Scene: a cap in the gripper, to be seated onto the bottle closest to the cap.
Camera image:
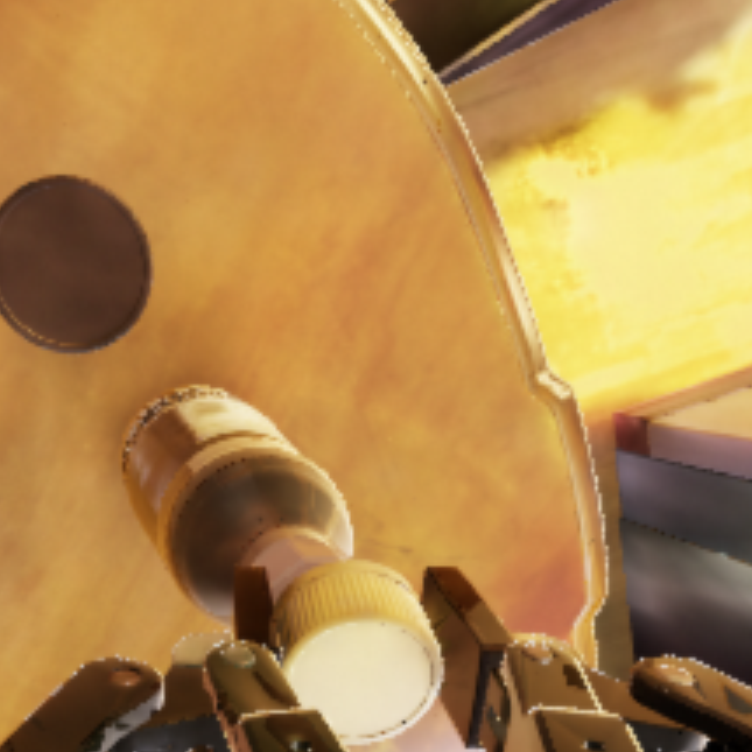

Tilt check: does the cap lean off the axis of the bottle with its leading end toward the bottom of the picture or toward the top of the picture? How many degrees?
up, 11.9°
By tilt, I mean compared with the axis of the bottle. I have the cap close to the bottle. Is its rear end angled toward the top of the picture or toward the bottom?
Bottom
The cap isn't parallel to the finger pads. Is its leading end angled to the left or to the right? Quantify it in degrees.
right, 0.2°
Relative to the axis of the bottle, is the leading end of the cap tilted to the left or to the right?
right
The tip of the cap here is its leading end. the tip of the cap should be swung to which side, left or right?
left
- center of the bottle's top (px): (319, 612)
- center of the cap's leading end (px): (344, 627)
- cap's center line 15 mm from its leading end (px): (356, 669)
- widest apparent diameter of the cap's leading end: 155 px
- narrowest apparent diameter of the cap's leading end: 127 px
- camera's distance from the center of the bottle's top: 17.3 cm
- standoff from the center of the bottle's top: 7.1 mm
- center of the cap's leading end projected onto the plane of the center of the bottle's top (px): (334, 615)
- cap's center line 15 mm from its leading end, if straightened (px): (369, 655)
